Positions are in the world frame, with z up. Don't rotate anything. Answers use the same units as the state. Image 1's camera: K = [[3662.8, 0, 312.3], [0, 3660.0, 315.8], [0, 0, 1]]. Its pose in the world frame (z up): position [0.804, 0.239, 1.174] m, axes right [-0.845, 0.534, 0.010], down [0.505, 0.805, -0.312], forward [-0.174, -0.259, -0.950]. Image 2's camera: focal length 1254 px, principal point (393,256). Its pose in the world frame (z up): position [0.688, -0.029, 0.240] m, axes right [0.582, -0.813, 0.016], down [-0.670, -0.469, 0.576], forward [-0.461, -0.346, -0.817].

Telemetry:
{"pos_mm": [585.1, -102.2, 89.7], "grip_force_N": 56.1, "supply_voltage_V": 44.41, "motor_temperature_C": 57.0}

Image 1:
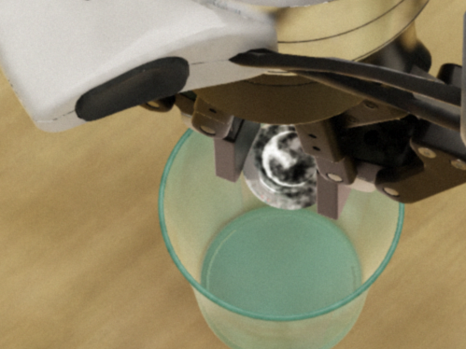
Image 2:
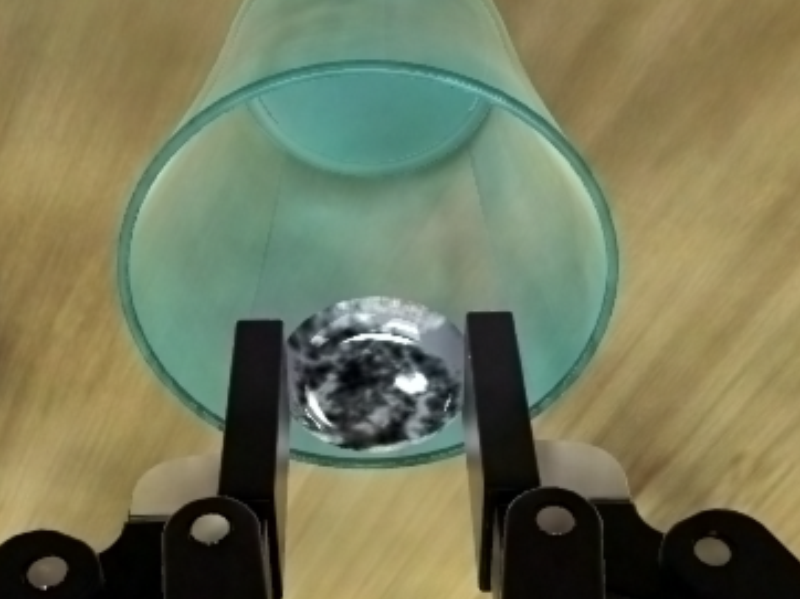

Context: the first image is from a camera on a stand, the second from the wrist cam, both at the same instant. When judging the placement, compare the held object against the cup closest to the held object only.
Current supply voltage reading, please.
44.41 V
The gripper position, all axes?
[585.1, -102.2, 89.7]
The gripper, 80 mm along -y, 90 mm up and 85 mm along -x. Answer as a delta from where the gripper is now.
[-85.0, -80.0, 90.0]
